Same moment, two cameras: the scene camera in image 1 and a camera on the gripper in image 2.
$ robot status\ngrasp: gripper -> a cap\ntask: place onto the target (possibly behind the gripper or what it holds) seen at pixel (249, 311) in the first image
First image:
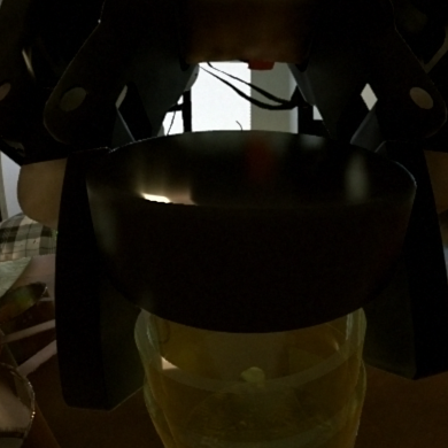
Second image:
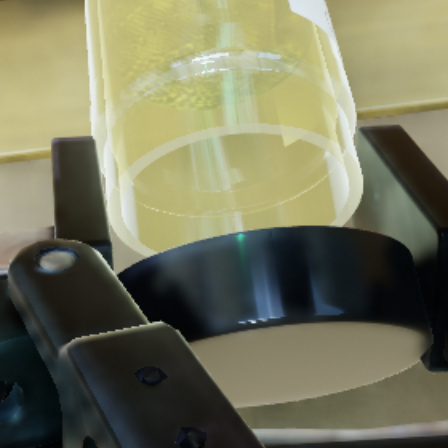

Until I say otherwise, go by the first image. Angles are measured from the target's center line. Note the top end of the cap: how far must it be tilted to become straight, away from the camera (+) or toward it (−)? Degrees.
11°
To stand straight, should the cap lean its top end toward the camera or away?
away
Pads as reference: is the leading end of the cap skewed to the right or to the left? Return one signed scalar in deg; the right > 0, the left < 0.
-2
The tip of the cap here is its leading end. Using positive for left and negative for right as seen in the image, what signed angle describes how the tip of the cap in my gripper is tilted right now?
3°
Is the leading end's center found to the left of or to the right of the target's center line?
right
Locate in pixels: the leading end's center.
(249, 229)
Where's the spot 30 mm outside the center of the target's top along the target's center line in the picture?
(242, 121)
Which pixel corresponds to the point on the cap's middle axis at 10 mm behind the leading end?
(251, 164)
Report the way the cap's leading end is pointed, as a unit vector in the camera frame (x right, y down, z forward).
[-0.08, 0.87, 0.49]
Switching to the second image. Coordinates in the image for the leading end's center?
(253, 284)
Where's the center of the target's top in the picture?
(234, 203)
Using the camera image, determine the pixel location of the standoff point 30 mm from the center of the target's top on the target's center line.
(267, 393)
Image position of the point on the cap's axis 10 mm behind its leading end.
(266, 355)
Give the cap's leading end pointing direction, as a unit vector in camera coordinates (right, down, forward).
[-0.08, -0.85, 0.53]
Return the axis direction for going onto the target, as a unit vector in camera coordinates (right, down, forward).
[-0.03, -0.73, 0.68]
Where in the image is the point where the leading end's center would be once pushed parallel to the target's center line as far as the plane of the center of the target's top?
(239, 202)
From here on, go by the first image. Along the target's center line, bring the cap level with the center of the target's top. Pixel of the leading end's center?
(253, 310)
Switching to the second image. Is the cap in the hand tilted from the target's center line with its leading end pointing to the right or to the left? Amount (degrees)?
0 degrees
